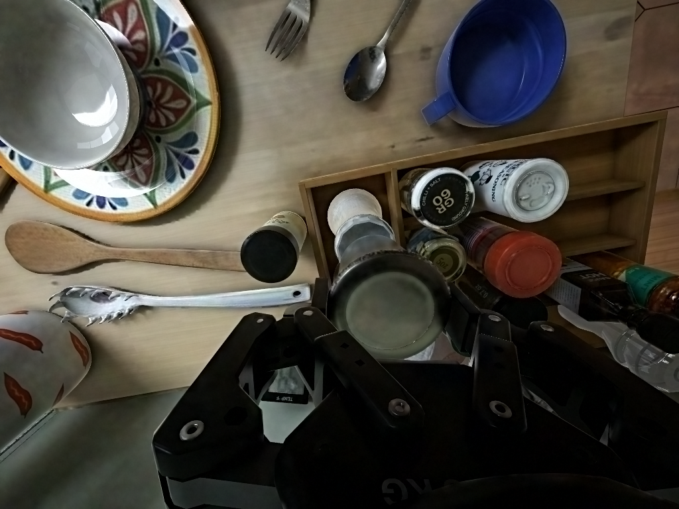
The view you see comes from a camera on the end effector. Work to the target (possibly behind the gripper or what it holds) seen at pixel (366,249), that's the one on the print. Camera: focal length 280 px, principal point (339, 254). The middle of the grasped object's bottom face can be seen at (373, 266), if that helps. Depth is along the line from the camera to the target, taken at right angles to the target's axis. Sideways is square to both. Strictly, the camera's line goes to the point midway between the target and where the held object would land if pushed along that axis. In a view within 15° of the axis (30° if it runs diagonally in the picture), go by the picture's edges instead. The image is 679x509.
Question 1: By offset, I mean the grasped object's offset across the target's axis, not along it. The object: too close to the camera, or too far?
Too far
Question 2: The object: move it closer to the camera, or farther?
Closer
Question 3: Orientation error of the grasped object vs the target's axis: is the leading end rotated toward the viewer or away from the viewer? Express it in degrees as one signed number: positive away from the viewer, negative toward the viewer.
-1.3
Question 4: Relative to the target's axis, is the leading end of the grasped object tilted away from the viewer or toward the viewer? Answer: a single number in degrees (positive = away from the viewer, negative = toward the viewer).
-1.3
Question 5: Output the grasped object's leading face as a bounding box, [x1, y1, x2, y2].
[339, 234, 406, 296]
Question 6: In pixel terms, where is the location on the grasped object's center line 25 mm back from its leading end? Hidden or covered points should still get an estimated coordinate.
(378, 281)
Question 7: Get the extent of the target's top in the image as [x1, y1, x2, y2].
[336, 219, 396, 277]
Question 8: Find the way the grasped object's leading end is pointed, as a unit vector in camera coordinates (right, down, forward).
[-0.02, -0.32, 0.95]
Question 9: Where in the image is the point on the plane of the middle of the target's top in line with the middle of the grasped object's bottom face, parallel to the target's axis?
(372, 264)
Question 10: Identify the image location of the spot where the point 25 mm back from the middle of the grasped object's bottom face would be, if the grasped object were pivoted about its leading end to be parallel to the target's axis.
(378, 280)
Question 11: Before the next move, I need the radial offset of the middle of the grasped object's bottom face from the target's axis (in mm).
12 mm
